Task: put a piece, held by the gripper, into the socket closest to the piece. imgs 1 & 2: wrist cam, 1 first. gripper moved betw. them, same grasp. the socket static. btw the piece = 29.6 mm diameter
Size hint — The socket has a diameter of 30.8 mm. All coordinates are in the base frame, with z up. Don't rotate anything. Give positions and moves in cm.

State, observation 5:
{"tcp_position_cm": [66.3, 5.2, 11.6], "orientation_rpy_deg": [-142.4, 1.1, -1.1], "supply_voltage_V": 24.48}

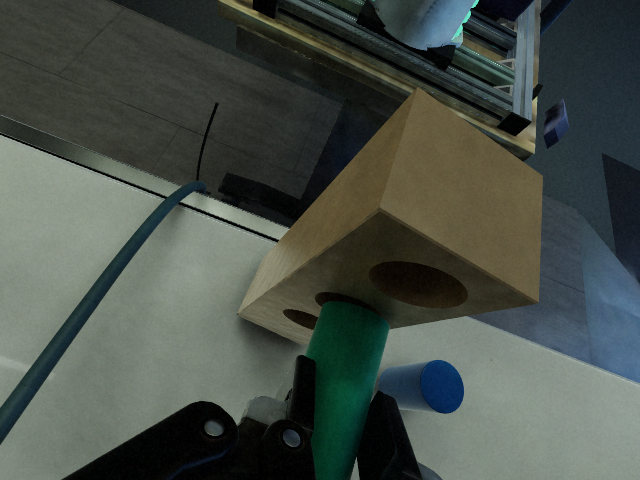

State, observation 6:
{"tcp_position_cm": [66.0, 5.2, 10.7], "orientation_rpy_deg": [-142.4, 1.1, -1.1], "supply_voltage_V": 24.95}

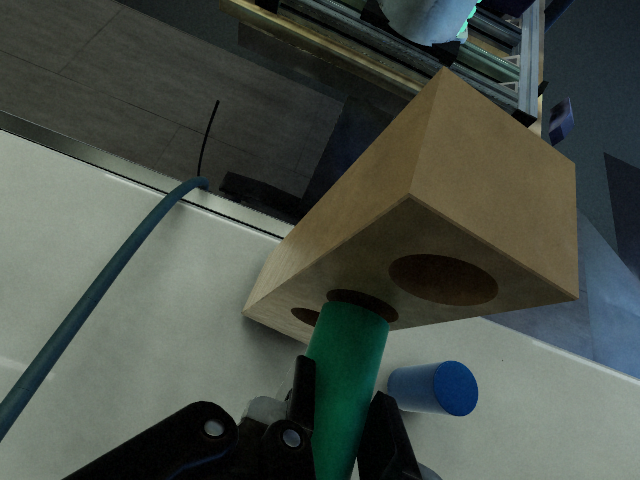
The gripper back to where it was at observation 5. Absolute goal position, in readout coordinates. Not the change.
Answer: [66.3, 5.2, 11.6]
